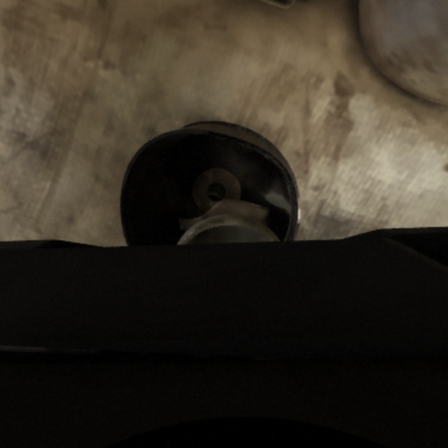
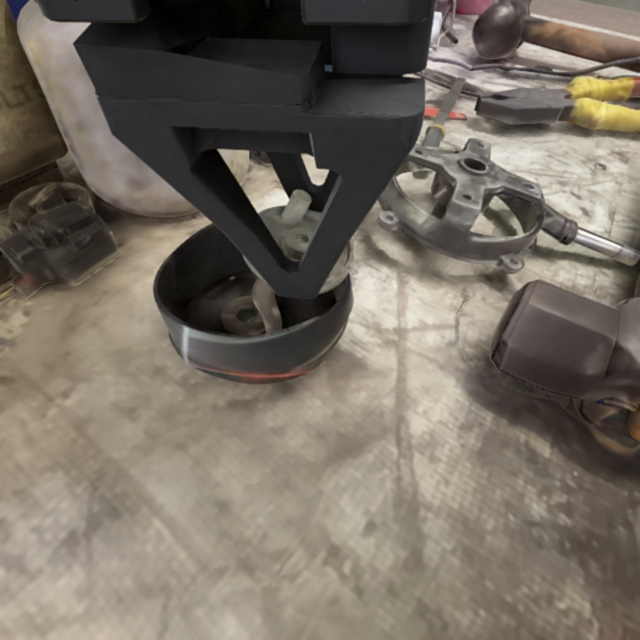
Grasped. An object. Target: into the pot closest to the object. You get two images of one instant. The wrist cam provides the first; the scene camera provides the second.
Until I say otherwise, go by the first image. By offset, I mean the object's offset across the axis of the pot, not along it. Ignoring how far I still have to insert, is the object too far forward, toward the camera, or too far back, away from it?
It's too far back.
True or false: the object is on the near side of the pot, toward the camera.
False
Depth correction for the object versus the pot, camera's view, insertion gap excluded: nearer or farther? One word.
nearer
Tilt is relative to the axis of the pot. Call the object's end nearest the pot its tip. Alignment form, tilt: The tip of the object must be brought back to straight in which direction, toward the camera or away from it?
The tip must be brought back 9.6° away from the camera.
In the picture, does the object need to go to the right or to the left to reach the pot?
It needs to go to the left.
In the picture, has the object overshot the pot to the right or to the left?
It has overshot to the right.
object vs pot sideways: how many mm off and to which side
11.7 mm, right
